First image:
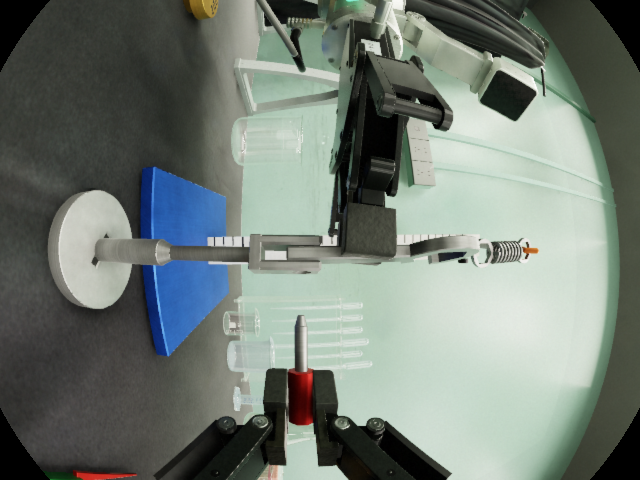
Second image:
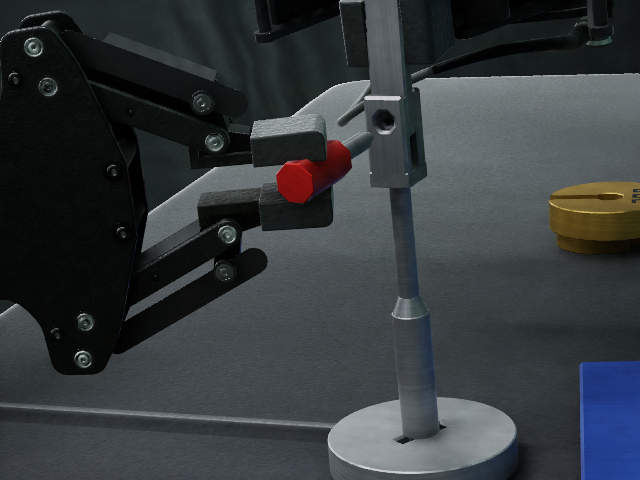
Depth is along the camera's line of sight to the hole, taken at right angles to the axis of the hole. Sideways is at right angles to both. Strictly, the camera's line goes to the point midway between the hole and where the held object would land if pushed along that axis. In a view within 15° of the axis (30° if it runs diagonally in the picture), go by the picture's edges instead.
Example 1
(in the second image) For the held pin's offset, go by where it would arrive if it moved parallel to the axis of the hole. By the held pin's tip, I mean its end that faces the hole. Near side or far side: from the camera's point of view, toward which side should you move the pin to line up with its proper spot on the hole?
Far side
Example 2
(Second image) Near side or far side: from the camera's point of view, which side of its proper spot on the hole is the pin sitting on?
Near side
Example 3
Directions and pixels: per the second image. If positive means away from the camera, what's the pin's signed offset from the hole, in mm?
-2.7 mm
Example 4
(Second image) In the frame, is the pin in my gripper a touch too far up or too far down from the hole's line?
down
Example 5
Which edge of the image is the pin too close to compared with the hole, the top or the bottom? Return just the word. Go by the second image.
bottom
